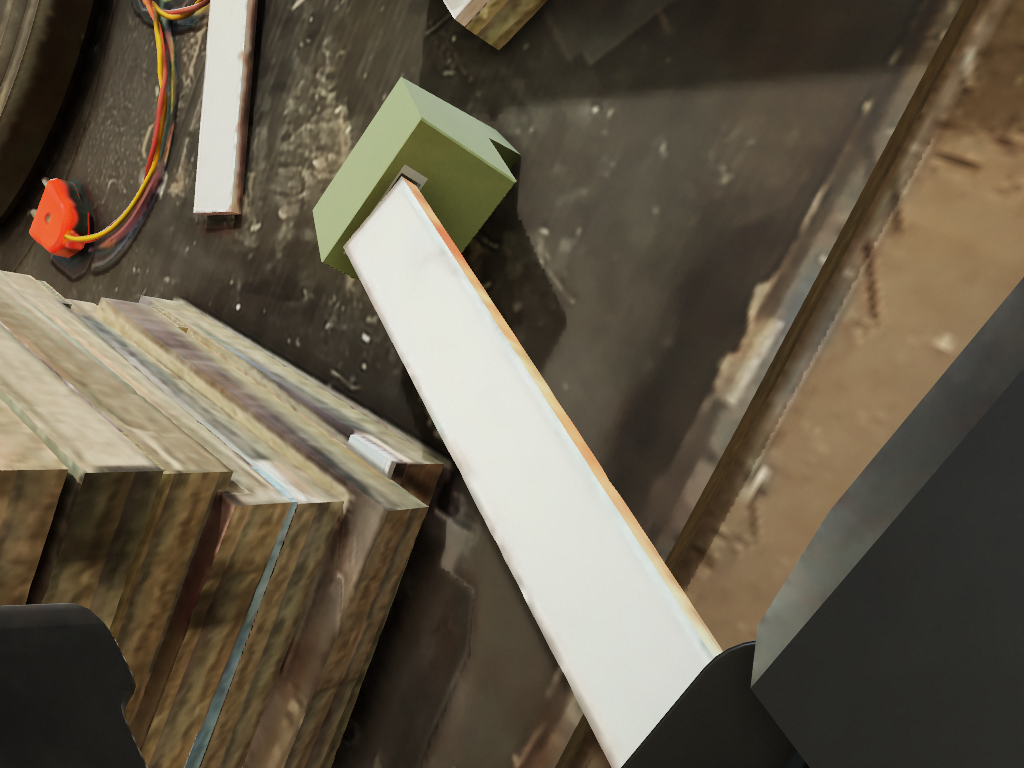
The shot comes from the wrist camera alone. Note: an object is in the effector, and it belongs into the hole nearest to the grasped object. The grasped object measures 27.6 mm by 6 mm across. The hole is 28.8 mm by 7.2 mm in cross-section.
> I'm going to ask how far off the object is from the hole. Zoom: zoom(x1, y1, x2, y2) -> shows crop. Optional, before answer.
zoom(200, 10, 590, 400)
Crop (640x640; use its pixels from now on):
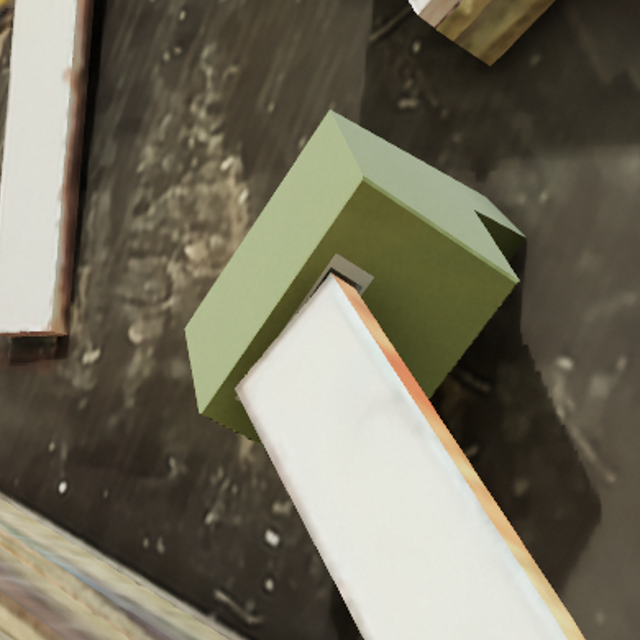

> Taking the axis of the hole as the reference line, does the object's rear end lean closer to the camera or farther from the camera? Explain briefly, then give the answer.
If it were straight, the object would be seen about 27° from end-on
It's seen about 38° from end-on
Its rear end leans 38 - 27 = 11° farther from the camera, so its leading end points closer to the camera
So: Farther

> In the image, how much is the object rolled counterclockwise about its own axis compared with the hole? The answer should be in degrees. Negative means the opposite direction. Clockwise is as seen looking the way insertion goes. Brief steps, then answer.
Across its leading end, its midline runs from [246, 394] to [342, 280]
Matched to the hole, that would run from [252, 397] to [337, 277]
So it's rolled about 5° clockwise
So: -5

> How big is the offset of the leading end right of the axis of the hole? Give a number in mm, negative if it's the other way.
-1.6

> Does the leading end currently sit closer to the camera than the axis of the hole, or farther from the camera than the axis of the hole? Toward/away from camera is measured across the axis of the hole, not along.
Closer

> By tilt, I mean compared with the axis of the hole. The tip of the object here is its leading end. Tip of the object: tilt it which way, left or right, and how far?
8° to the right

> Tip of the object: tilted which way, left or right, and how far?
8° to the left
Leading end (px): [294, 338]
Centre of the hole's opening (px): [303, 338]
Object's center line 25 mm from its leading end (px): [342, 421]
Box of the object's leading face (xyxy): [234, 272, 354, 401]
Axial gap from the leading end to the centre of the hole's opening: 9.9 mm
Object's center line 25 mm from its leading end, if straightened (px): [314, 405]
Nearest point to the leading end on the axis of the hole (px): [311, 362]
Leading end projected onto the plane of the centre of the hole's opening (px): [286, 315]
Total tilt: 14°
